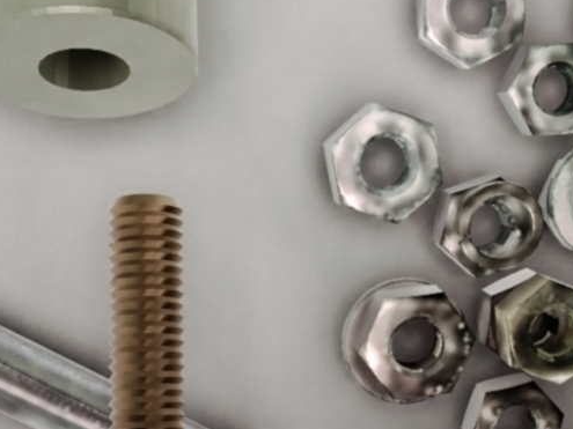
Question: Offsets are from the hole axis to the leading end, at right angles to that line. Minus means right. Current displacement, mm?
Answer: -6.5 mm
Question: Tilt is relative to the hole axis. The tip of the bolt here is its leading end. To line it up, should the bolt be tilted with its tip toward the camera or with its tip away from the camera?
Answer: Tilt it 8° with its tip away from the camera.
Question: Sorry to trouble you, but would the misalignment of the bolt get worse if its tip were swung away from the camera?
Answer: No
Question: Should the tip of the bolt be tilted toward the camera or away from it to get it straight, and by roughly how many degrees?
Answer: Away from the camera, 8°
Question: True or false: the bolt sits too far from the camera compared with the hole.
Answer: False
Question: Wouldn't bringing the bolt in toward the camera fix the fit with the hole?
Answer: No
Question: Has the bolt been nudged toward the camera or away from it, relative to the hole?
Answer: Toward it
